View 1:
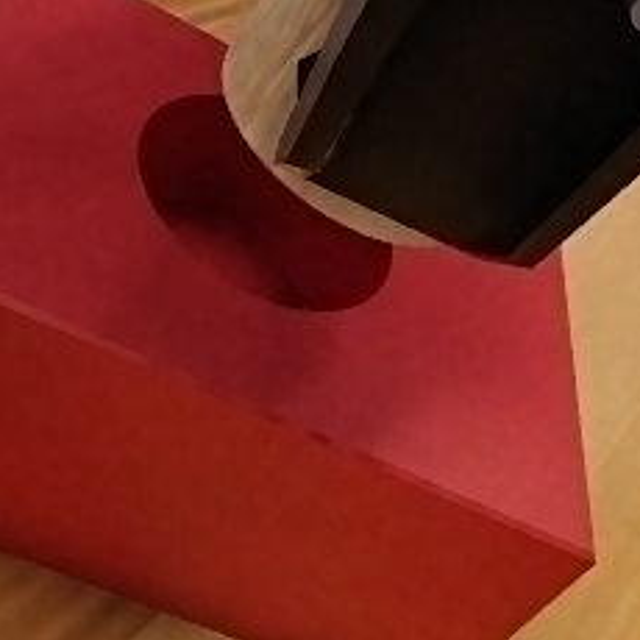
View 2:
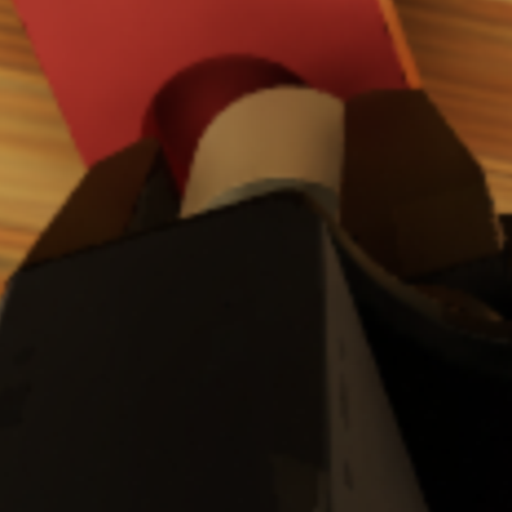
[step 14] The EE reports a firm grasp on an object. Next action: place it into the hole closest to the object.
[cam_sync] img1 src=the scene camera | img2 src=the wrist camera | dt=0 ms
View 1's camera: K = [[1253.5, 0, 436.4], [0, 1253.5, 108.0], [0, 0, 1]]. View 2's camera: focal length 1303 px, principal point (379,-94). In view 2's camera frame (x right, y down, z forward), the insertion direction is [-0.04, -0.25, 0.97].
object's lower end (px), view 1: (352,134)
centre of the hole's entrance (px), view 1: (270,196)
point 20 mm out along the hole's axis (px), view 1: (367,64)
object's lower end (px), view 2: (289,177)
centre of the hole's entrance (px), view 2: (236,146)
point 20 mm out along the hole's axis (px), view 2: (227,206)
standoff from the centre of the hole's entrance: 18 mm
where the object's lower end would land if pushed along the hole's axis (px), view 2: (292,125)
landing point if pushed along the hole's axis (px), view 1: (261,255)

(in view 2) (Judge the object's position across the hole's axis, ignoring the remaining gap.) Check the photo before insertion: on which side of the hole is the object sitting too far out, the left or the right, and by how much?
The right, 8 mm

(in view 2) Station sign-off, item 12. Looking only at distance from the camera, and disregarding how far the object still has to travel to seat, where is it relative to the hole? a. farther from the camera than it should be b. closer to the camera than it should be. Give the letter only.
b

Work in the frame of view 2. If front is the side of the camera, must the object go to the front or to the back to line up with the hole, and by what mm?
To the back, 4 mm.
